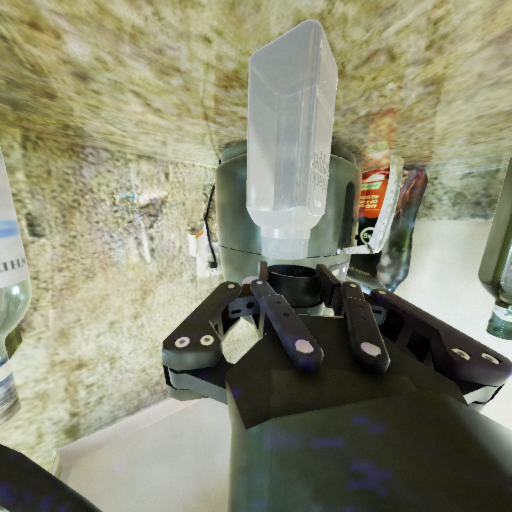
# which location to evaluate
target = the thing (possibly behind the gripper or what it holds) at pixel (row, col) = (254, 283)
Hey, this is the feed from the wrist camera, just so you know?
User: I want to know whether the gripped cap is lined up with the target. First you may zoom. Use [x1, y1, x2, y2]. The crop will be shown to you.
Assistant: [230, 200, 350, 320]
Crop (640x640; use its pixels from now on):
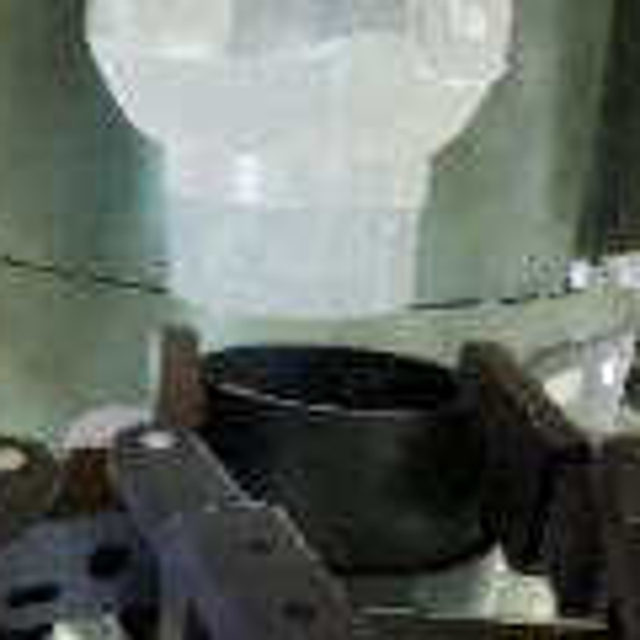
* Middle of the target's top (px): (287,292)
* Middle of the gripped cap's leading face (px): (337,371)
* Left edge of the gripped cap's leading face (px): (193,360)
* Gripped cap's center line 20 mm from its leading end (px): (329,491)
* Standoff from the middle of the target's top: 10.1 mm
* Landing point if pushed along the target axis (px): (342,310)

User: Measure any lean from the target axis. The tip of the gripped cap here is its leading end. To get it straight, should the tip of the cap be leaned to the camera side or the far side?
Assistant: Lean it 3° to the camera side.

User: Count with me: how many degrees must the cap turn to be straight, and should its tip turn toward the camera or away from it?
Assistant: 3 degrees, toward the camera.

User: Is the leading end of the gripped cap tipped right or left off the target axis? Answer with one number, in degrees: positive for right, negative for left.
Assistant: 0

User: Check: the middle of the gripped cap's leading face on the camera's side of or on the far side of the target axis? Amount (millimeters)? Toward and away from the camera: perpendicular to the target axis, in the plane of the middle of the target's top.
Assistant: Unclear from this view: probably between 15.0 mm to the camera's side and 6.0 mm to the far side. A closer look or another angle would help.

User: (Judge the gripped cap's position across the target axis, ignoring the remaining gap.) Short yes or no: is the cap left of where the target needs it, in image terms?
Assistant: No

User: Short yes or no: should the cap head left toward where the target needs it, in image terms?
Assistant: Yes
